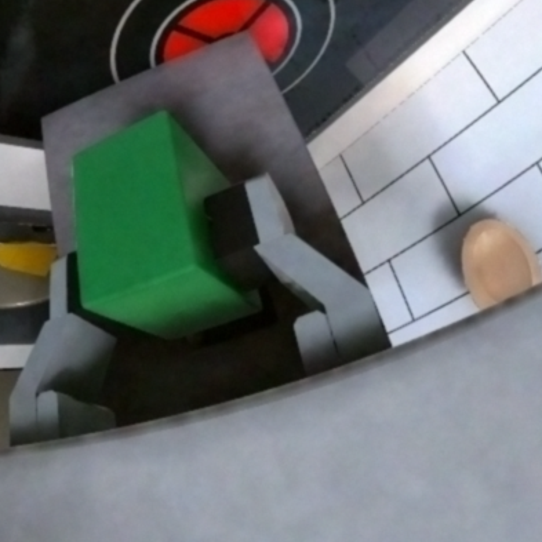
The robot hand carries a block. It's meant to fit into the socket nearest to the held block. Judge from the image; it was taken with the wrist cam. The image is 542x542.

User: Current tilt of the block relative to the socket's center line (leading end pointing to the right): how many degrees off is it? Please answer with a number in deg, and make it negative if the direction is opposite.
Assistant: 10
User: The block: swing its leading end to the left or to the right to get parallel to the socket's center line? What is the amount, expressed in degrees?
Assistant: left, 10 degrees
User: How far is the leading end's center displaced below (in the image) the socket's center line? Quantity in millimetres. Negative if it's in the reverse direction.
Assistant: 0
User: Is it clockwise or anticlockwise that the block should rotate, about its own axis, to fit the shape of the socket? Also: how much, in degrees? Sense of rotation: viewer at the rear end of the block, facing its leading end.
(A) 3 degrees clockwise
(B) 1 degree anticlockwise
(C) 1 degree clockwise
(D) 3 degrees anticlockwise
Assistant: D
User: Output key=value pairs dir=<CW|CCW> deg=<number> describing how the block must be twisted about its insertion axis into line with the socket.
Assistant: dir=CCW deg=3
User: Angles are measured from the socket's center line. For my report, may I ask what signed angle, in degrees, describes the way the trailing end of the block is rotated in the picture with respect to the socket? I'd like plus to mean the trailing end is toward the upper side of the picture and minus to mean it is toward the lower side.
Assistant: +2°
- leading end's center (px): (201, 259)
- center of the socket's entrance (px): (215, 276)
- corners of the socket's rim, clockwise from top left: (158, 234), (238, 203), (279, 321), (190, 352)
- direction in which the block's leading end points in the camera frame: [0.41, 0.43, 0.80]
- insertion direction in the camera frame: [0.26, 0.42, 0.87]
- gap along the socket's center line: 17 mm
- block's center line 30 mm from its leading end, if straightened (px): (162, 217)
